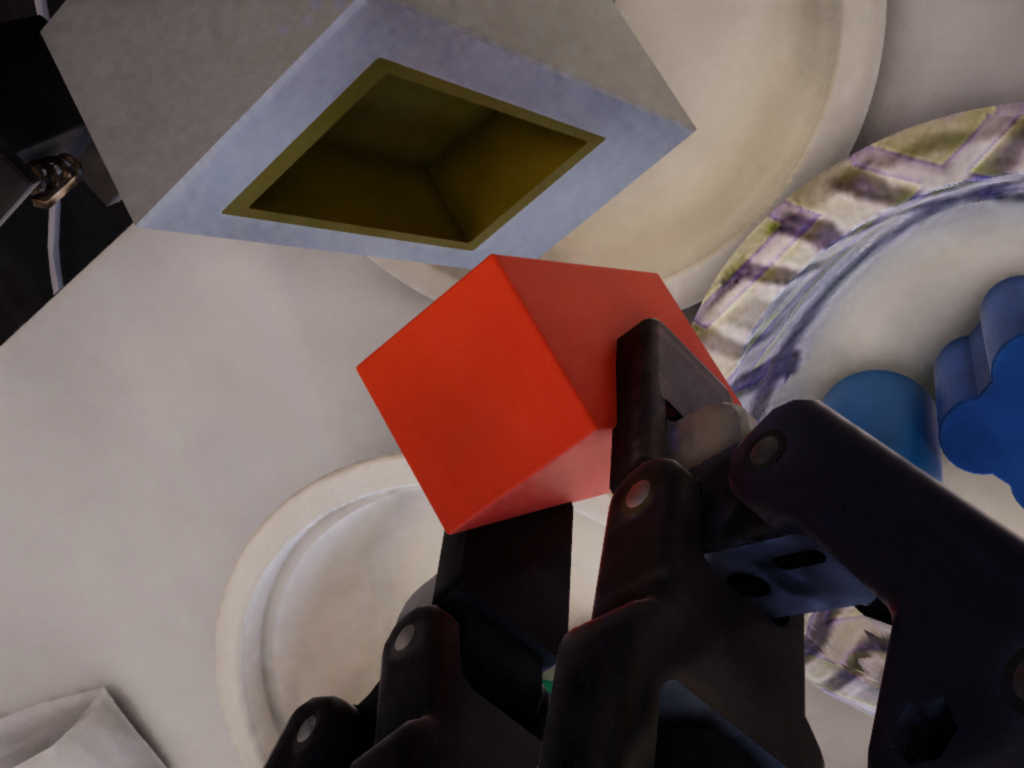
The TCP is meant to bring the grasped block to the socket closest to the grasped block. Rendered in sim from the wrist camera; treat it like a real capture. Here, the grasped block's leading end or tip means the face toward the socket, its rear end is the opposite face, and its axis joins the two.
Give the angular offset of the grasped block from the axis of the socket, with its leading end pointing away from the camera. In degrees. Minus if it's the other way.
-1
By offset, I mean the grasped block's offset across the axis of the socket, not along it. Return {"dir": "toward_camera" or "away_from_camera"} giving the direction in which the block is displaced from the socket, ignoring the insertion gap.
{"dir": "away_from_camera"}
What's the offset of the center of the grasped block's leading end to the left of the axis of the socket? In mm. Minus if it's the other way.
-0.4
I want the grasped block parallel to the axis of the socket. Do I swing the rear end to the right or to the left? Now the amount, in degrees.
Left, 1°
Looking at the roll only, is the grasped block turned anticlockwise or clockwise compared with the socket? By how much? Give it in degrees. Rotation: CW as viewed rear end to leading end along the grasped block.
0°
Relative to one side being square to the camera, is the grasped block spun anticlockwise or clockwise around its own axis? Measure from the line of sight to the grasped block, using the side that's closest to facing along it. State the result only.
Anticlockwise
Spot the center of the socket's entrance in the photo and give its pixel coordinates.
[434, 171]
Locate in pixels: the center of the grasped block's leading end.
[520, 314]
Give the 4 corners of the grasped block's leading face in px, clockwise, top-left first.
[353, 367], [491, 251], [657, 271], [541, 360]
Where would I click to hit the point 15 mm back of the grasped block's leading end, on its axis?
[565, 390]
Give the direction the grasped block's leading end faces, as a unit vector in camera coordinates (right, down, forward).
[-0.49, -0.84, 0.25]
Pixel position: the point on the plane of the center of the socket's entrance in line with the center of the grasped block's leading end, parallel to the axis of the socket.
[446, 187]
